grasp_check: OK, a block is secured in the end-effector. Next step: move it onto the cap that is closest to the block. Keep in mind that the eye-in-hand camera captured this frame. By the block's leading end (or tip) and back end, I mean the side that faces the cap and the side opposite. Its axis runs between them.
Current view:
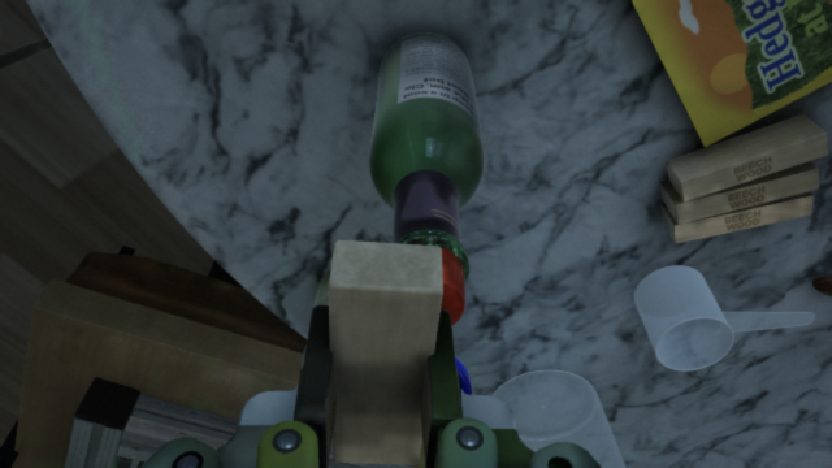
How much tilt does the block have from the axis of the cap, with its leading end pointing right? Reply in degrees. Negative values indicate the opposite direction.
-1

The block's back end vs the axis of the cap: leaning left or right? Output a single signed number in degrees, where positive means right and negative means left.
1

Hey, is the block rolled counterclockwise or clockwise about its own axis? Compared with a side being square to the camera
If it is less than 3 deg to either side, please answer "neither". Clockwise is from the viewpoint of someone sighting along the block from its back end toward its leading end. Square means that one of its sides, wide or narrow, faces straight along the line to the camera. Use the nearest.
neither

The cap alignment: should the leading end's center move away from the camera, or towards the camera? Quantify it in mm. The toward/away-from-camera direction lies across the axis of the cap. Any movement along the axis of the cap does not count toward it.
Away, 8 mm

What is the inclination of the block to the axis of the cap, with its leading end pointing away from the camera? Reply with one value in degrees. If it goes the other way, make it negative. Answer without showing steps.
-5

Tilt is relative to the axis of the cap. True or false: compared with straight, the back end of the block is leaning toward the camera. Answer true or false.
false
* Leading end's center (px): (383, 341)
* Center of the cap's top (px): (428, 307)
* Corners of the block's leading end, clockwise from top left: (335, 238), (442, 243), (418, 419), (338, 416)
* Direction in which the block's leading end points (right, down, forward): [-0.01, -0.67, 0.75]
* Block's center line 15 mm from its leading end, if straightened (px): (380, 384)
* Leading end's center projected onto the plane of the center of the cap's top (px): (386, 287)
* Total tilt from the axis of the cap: 5 deg
